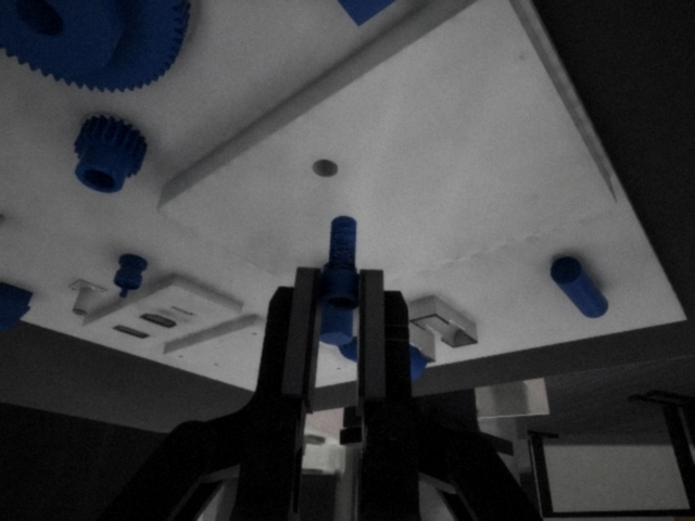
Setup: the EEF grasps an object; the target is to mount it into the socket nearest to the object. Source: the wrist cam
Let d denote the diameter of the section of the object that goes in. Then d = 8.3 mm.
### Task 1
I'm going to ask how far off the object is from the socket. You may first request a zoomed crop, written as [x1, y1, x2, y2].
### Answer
[240, 150, 470, 380]
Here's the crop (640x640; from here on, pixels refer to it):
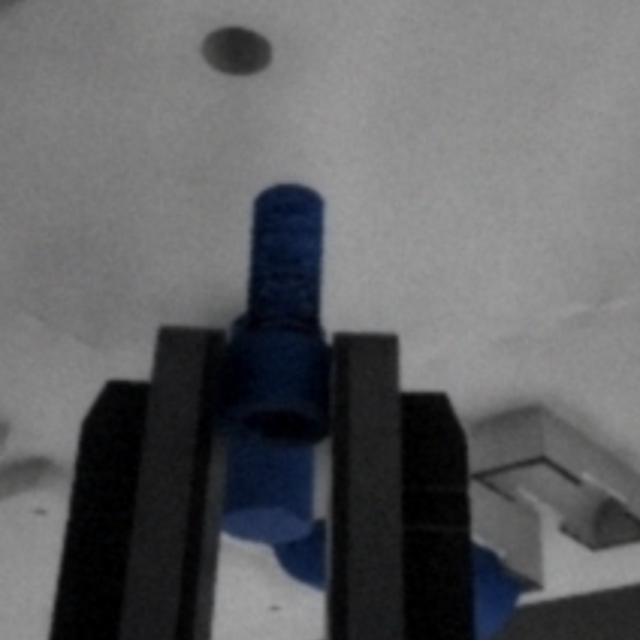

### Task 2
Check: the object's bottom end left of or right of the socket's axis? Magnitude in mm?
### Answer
7.8 mm right

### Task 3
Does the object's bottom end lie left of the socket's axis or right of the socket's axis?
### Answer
Right

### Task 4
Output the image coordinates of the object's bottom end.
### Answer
[289, 201]

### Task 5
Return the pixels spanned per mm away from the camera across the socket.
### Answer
5.2

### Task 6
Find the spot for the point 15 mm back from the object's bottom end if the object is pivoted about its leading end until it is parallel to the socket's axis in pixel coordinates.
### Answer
[282, 312]

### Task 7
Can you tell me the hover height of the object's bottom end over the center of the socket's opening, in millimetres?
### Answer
24.0

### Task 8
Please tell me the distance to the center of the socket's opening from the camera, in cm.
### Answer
17.0 cm

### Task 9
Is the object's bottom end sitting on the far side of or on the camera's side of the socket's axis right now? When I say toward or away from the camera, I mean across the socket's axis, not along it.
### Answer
Camera's side

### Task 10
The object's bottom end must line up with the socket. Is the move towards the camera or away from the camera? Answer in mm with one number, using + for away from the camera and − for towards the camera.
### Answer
2.4

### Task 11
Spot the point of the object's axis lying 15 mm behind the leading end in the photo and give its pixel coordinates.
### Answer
[281, 313]

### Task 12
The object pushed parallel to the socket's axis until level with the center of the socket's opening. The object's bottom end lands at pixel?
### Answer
[299, 45]

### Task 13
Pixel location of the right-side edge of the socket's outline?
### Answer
[272, 55]

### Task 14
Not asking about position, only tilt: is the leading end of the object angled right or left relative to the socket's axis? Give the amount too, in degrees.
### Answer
0 deg

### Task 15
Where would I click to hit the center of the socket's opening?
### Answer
[236, 52]

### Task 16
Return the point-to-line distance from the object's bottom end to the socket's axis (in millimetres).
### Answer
8.2
